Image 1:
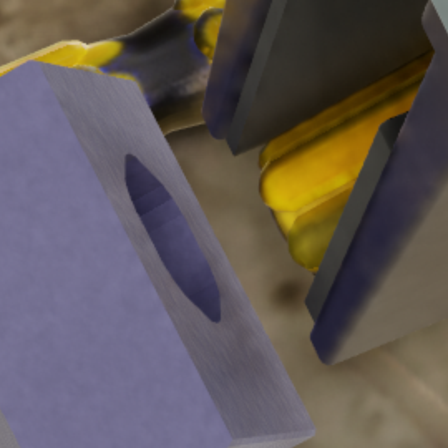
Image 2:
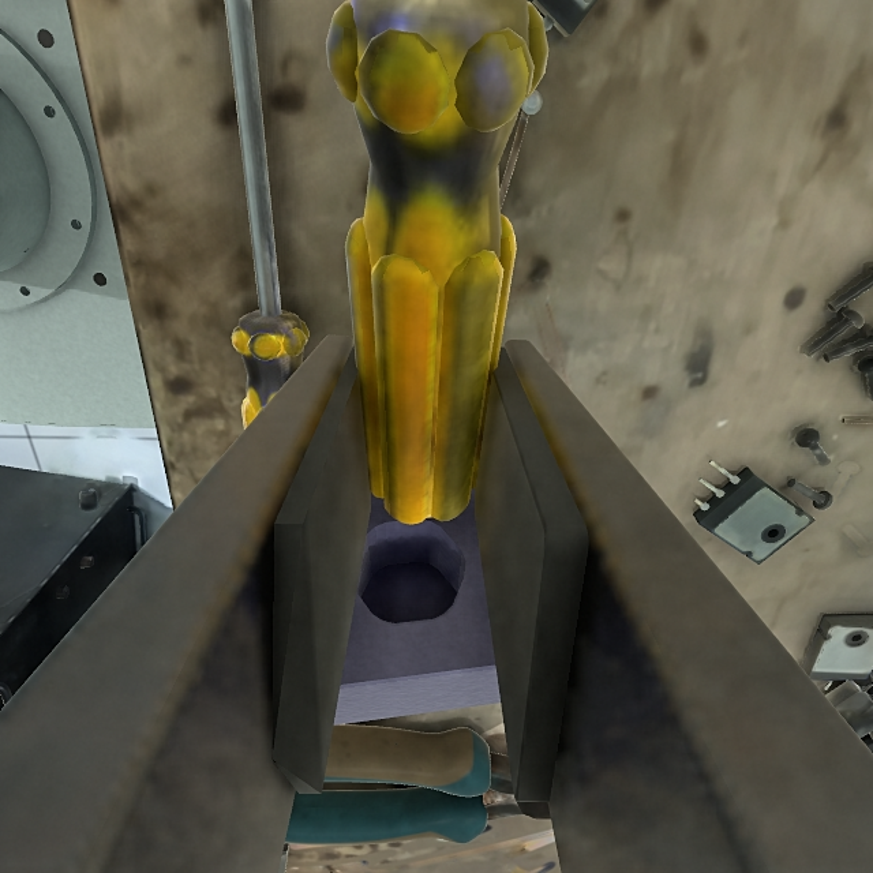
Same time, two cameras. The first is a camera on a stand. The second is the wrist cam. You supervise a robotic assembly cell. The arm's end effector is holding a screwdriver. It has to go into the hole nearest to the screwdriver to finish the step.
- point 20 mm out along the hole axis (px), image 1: (341, 144)

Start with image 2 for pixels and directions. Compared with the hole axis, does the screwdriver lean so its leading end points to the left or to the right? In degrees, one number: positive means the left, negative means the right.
0.5

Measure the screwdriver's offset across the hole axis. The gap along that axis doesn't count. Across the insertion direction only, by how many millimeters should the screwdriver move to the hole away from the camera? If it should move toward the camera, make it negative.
-10 mm

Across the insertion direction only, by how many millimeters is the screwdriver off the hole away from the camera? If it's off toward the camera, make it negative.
+10 mm
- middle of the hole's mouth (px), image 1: (173, 238)
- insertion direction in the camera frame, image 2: [-0.03, 0.64, 0.77]
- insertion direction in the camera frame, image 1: [-0.84, 0.46, 0.29]
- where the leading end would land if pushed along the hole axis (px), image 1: (213, 270)
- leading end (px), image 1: (286, 230)
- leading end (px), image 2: (423, 487)
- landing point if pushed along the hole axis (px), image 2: (422, 515)
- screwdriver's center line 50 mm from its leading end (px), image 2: (432, 215)
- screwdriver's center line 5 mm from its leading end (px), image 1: (327, 207)
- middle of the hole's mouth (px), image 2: (408, 567)
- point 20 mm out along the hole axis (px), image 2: (406, 502)

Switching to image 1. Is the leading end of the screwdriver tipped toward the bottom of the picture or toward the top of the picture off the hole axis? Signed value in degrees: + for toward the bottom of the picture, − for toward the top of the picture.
-0.5
